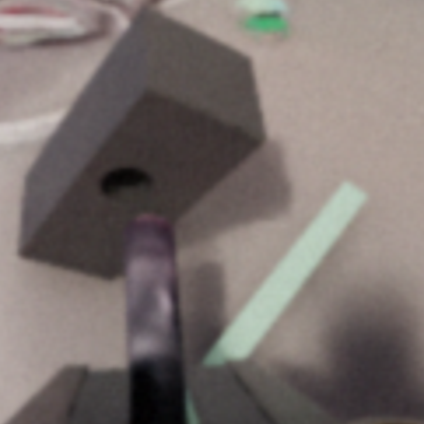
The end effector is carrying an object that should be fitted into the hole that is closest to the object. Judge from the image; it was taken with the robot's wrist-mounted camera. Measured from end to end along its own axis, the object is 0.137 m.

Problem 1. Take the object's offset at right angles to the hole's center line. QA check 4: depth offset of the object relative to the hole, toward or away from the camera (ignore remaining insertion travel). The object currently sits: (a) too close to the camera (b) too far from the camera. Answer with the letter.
a
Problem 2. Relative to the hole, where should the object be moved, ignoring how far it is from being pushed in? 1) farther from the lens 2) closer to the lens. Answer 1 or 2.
1
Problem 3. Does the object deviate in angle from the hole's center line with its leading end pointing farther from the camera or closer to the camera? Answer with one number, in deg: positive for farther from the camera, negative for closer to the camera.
1
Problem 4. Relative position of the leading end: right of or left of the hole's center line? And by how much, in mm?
right, 4.8 mm
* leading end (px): (148, 225)
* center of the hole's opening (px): (126, 185)
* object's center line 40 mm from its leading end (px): (155, 394)
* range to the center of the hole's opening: 15.0 cm
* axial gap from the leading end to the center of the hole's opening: 14.0 mm
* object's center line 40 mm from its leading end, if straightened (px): (153, 395)
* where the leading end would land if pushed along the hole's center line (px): (147, 177)
